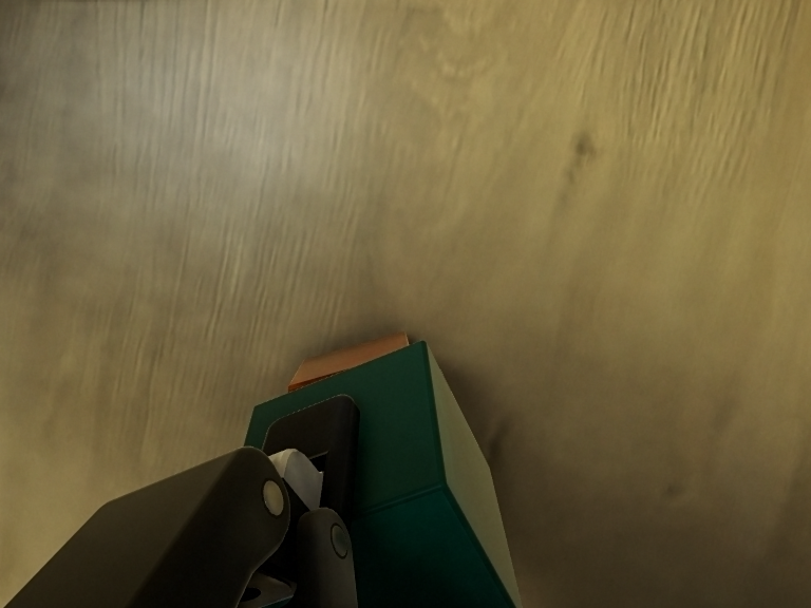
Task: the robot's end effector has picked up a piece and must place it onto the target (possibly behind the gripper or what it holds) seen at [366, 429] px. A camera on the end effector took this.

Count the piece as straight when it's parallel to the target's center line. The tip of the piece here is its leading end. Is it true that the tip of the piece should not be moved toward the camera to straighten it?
Yes
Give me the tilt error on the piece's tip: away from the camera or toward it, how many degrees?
Toward the camera, 22°
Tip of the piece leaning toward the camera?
Yes
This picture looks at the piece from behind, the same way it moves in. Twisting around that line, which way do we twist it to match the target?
Clockwise.
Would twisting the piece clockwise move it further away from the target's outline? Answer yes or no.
No
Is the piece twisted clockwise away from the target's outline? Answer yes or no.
No
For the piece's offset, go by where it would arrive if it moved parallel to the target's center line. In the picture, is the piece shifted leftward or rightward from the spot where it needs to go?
It's shifted rightward.
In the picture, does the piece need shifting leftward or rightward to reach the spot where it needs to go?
It needs shifting leftward.
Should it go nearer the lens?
No
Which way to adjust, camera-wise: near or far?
Far.
